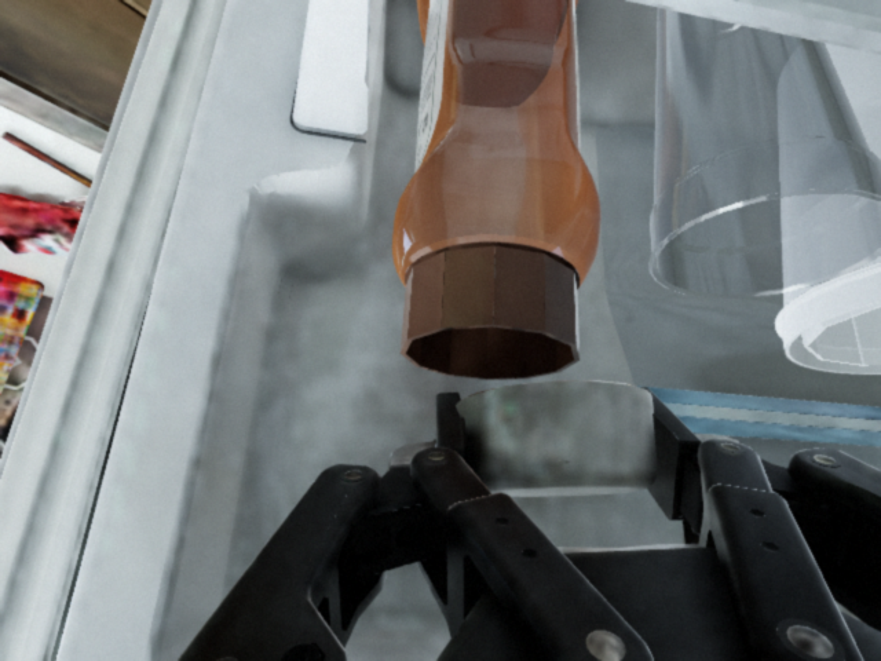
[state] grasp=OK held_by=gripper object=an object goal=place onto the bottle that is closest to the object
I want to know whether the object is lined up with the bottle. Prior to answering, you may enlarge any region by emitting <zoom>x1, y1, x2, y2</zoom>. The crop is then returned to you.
<zoom>310, 180, 740, 610</zoom>
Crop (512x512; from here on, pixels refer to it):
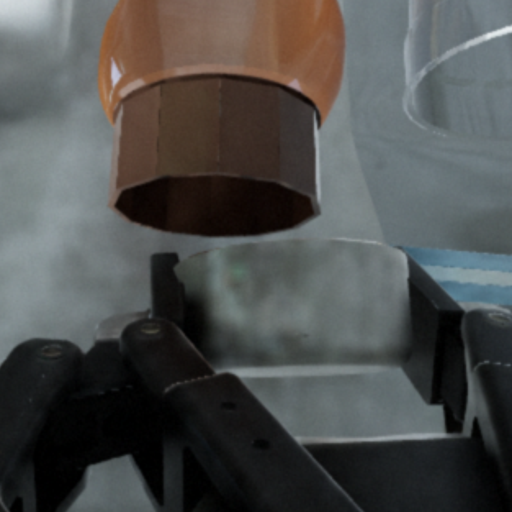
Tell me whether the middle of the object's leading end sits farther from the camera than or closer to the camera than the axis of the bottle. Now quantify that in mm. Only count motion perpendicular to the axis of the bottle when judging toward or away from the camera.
Farther, 15 mm
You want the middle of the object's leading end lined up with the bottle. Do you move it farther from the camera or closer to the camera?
Closer
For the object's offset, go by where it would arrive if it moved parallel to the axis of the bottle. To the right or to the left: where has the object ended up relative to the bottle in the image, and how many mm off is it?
To the right, 17 mm
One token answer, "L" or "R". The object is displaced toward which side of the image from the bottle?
R
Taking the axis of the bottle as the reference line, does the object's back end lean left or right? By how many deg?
Right, 3.9°
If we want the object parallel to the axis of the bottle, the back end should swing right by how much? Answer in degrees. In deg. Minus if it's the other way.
-3.9
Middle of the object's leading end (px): (286,266)
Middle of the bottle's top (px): (212,210)
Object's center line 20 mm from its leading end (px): (293,352)
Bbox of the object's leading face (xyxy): [173, 237, 405, 287]
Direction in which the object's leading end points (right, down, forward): [-0.01, -0.94, 0.34]
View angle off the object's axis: 78.2°
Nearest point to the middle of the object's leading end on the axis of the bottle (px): (211,249)
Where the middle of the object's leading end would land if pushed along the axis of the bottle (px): (285,230)
